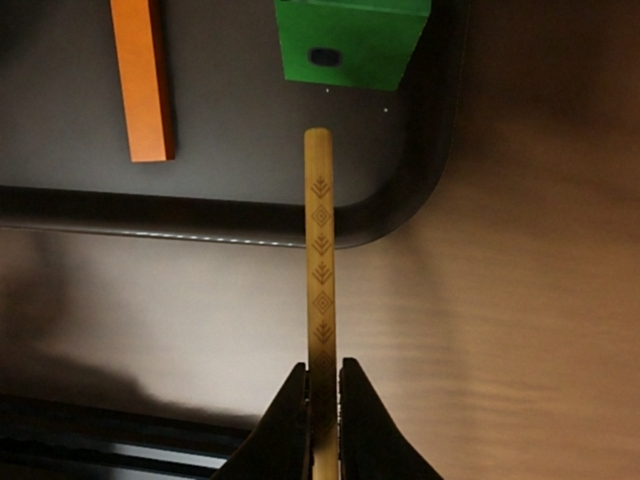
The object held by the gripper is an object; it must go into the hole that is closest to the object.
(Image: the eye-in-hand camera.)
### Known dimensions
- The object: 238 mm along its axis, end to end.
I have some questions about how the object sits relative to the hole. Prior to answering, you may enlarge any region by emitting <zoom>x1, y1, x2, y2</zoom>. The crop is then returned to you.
<zoom>190, 0, 440, 250</zoom>
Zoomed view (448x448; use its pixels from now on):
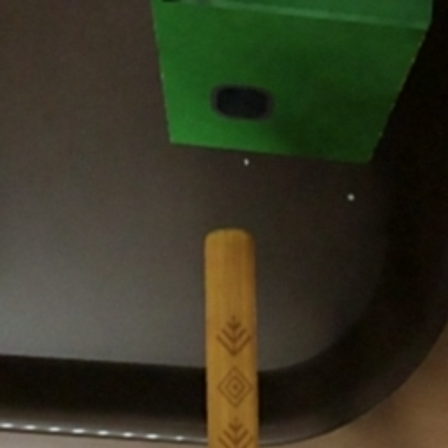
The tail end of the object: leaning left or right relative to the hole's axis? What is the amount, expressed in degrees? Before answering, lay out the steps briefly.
Leading end at (229, 235)
20 mm back along its center line: (231, 374)
If it were straight, that would be at (214, 373)
The difference has a component of 17.2 px right
At about 7.15 px/mm, that's 17.2 / 7.15 = 2.4 mm
Its tail end leans asin(2.4 / 20) = 7° that way, so its leading end points left
Answer: right, 7°
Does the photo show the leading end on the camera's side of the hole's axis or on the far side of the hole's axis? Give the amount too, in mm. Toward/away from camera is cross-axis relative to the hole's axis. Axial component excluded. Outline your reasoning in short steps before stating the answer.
Leading end at (229, 235), hole at (242, 103)
Gap along the axis ≈ 21.5 mm
Pushed straight in, it lands at (244, 92)
Its miss has a component of 11.0 px towards the camera
Scale that way ≈ 3.78 px/mm
Offset = 11.0 / 3.78 = 2.9 mm
Answer: camera's side, 2.9 mm
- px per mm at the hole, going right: 6.7
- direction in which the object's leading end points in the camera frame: [-0.02, -1.00, 0.09]
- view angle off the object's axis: 70°
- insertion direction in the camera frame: [0.10, -0.99, 0.09]
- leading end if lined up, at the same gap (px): (227, 242)
